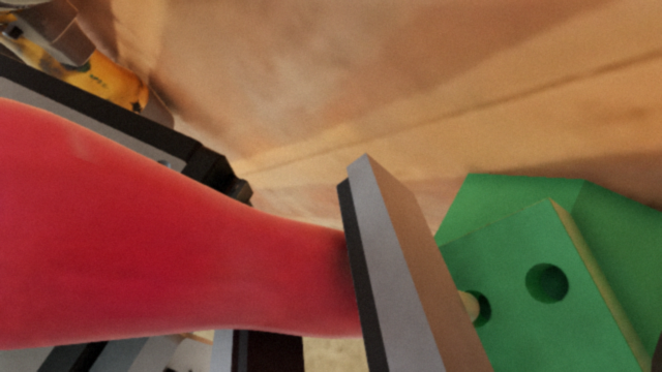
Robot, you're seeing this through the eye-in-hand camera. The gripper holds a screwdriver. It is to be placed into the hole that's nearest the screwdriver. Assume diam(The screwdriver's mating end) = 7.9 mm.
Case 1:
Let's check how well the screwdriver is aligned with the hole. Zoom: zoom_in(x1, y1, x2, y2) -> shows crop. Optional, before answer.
zoom_in(400, 260, 510, 370)
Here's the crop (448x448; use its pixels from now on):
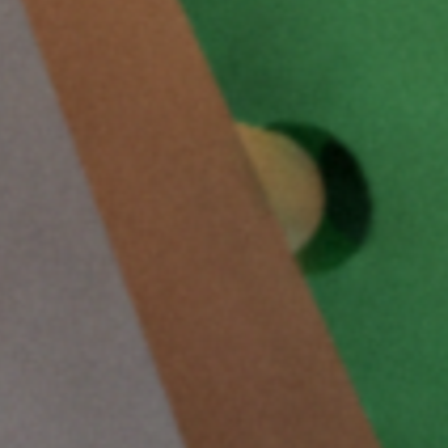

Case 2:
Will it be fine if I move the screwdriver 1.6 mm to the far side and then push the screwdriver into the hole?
No. That move goes the wrong way. Tilt the screwdriver's rear end 8 deg toward the bottom of the picture and 2 deg to the near side, pivoting on its leading end. Shift the screwdriver 1.6 mm to the near side. Then slide it straight in.

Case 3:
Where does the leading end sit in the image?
[265, 194]

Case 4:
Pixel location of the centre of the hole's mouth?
[295, 198]

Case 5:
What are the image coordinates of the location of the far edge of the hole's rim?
[224, 209]

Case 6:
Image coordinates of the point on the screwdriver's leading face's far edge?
[207, 203]

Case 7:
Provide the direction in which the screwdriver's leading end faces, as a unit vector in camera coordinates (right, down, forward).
[0.64, 0.28, 0.72]

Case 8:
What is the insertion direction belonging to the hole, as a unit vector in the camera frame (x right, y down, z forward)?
[0.59, 0.17, 0.79]

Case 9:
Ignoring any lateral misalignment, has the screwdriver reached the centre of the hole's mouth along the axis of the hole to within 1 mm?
yes

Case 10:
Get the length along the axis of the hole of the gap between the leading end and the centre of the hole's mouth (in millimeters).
0.7

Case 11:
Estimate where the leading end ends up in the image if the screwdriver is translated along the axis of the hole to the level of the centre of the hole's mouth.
[269, 194]

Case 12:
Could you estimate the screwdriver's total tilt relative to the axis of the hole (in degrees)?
8
